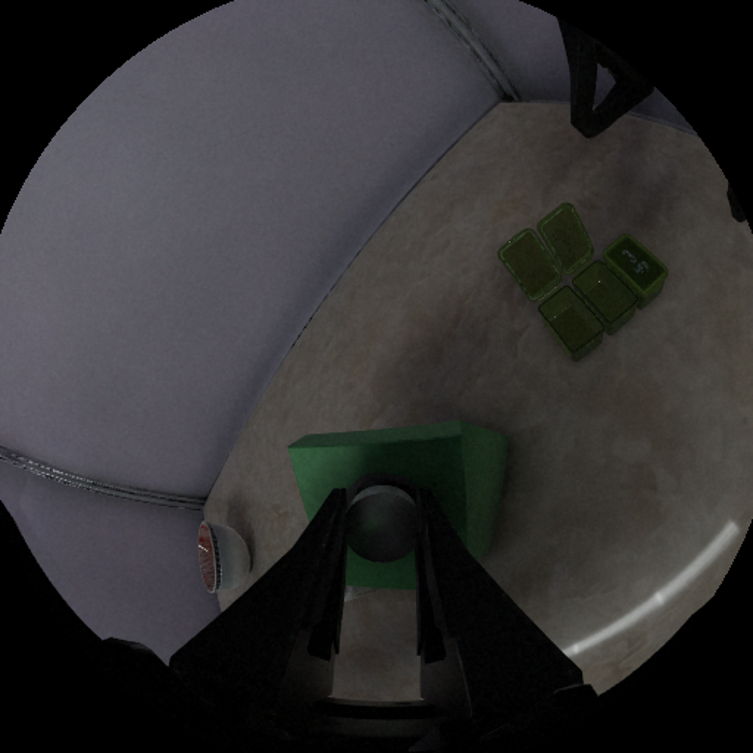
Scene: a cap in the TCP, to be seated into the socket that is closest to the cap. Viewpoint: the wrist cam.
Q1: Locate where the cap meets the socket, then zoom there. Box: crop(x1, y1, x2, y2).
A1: crop(340, 420, 490, 570)
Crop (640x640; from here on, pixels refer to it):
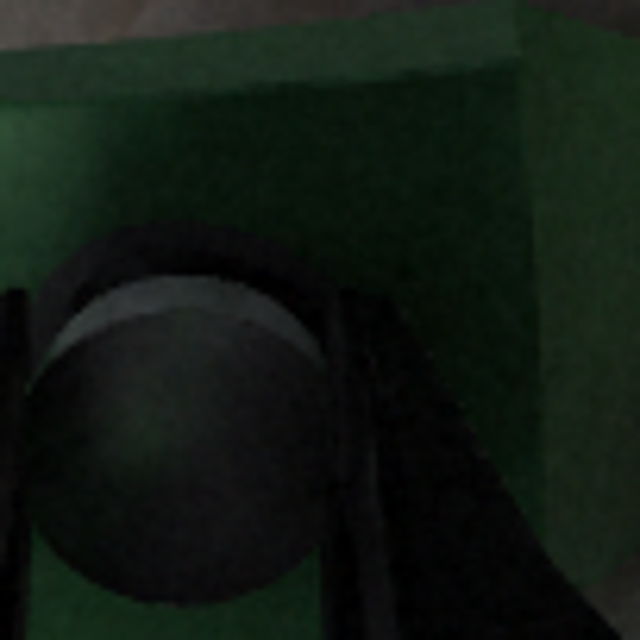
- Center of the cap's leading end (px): (184, 418)
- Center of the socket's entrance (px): (199, 381)
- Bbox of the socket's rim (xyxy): [52, 249, 352, 496]
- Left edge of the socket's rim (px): (56, 326)
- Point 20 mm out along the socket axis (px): (148, 505)
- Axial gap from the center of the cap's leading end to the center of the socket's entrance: 7.2 mm
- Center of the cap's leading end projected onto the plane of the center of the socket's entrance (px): (200, 377)
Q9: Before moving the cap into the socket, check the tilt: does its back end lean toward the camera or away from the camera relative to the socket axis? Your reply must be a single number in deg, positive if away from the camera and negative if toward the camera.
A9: -21
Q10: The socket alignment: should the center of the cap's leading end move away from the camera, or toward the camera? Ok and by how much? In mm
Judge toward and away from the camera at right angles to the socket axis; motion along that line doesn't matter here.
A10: 0.5 mm away
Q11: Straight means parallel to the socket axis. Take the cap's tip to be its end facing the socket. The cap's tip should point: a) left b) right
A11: b
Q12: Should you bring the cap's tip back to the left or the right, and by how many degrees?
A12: The right, 6°
